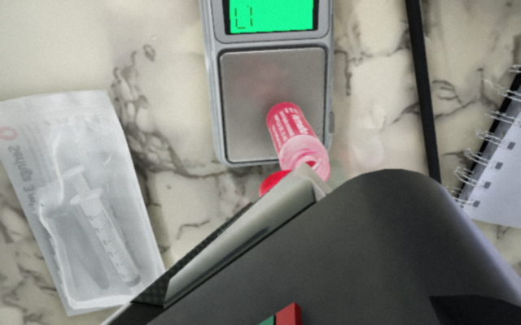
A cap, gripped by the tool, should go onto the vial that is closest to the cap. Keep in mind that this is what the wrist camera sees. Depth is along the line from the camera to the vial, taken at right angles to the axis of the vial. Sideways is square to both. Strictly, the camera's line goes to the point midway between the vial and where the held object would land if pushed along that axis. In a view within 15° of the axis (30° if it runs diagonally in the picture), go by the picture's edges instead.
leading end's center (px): (284, 189)
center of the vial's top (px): (309, 173)
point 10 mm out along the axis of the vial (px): (316, 186)
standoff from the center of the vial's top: 19.5 mm
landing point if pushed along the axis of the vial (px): (276, 162)
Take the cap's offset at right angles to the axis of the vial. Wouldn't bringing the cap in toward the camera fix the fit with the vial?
No
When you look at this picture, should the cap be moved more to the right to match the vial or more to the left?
right
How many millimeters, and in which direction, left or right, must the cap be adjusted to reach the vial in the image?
10.0 mm, right
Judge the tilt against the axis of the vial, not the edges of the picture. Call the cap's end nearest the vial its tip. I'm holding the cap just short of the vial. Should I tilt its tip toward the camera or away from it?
Away from the camera.
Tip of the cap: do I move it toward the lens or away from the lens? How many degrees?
Away from the lens, 13°
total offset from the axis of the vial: 13.5 mm
